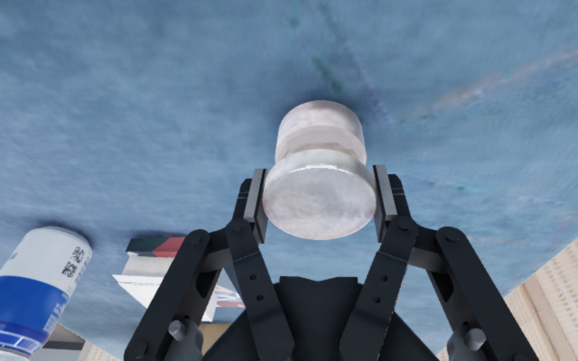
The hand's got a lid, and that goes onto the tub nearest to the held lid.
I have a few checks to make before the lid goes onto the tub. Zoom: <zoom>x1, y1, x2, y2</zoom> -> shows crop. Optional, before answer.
<zoom>230, 100, 390, 260</zoom>
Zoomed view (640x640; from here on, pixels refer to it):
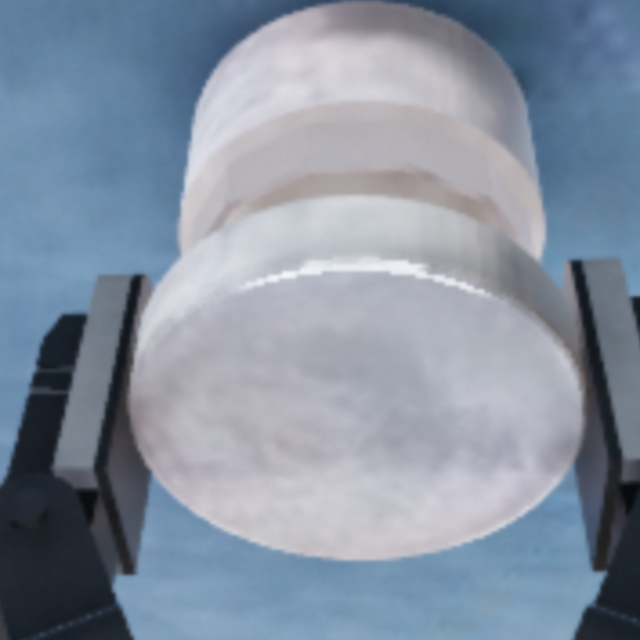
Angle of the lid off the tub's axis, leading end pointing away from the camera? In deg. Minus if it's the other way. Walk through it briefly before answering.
If it were straight, the lid would be seen about 50° from end-on
It's seen about 46° from end-on
Its back end leans 50 - 46 = 4° towards the camera, so its leading end points away from the camera
Answer: +4
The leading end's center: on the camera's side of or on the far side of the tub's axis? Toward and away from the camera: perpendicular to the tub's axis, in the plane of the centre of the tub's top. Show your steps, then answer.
Leading end at (354, 360), tub at (359, 291)
Gap along the axis ≈ 20.7 mm
Pushed straight on, it lands at (354, 251)
Its miss has a component of 40.9 px towards the camera
Scale that way ≈ 4.72 px/mm
Offset = 40.9 / 4.72 = 8.7 mm
Answer: camera's side
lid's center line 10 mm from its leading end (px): (354, 416)
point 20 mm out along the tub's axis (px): (360, 396)
